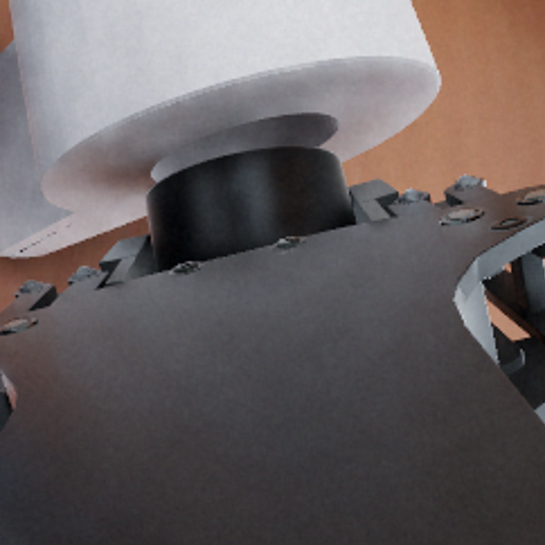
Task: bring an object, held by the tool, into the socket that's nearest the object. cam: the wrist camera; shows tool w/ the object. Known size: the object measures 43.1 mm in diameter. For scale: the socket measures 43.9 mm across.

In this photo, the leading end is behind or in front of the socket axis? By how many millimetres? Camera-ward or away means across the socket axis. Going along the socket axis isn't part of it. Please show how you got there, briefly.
Leading end at (243, 183), socket at (246, 152)
Gap along the axis ≈ 7.8 mm
Pushed straight in, it lands at (233, 150)
Its miss has a component of 6.1 px toward the viewer
Scale that way ≈ 1.19 px/mm
Offset = 6.1 / 1.19 = 5.1 mm
=> 5.1 mm in front

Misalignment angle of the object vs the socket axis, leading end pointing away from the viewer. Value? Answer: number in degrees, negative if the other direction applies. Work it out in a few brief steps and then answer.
If it were straight, the object would be seen about 77° from end-on
It's seen about 73° from end-on
Its tail end leans 77 - 73 = 4° toward the viewer, so its leading end points away from the viewer
=> 4

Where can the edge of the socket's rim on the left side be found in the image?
(152, 178)

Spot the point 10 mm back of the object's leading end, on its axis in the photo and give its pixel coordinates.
(252, 226)

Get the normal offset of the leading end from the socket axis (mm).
5.7
